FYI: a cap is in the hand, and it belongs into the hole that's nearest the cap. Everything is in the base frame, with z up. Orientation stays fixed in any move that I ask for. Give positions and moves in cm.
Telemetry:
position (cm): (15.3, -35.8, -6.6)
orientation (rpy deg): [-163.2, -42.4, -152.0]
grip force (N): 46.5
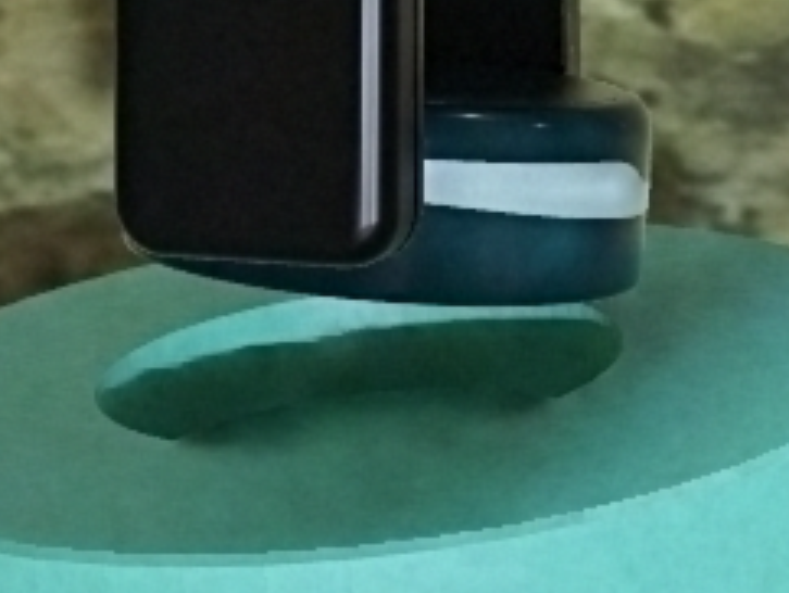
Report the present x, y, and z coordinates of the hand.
(15.3, -35.8, -6.6)
